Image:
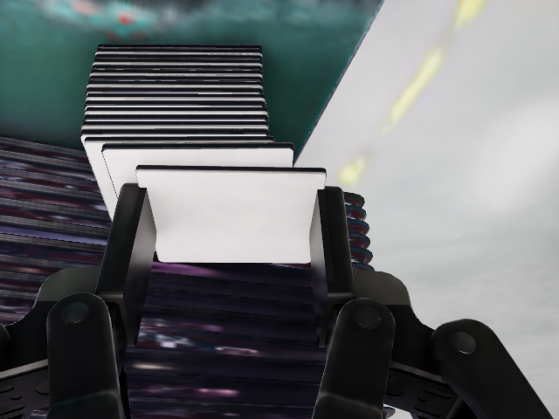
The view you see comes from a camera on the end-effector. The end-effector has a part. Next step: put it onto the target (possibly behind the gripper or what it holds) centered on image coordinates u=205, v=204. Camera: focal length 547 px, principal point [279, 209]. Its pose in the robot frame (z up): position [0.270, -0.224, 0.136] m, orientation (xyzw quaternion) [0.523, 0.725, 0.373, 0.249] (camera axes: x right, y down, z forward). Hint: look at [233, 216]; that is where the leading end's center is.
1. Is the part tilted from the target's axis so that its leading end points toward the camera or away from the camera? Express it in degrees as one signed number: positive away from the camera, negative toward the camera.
-2
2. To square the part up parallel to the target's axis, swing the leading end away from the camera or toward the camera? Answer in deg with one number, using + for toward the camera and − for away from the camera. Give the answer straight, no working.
-2
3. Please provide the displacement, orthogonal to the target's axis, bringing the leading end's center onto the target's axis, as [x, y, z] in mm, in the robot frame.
[-1.3, -8.6, 0.0]
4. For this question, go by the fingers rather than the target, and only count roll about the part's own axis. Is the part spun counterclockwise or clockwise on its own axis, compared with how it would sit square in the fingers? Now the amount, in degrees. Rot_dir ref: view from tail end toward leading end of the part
Counterclockwise, 1°
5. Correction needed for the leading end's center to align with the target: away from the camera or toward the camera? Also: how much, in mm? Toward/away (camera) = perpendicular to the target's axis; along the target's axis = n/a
Toward, 3 mm
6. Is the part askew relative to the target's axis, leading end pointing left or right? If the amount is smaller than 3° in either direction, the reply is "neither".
neither
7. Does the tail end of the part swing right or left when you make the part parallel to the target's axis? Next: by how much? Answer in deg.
Right, 1°
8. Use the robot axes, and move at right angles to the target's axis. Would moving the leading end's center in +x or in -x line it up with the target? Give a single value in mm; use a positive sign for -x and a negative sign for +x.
1
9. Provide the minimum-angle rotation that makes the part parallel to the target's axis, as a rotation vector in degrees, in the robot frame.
[0, -2, 0]
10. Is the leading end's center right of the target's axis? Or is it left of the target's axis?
Right
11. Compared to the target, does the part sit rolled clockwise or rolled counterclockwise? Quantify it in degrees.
Clockwise, 1°
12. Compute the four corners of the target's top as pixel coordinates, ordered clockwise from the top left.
[98, 148], [295, 147], [288, 247], [133, 249]
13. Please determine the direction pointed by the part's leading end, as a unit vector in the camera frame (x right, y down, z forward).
[-0.02, -0.82, 0.58]
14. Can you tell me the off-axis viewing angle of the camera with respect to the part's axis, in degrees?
55°
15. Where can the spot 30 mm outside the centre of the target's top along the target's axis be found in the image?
[199, 301]
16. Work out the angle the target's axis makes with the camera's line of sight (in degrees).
53°
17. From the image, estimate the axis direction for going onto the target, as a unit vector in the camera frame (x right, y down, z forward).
[-0.03, -0.80, 0.60]
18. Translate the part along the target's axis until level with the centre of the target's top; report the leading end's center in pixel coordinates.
[234, 212]
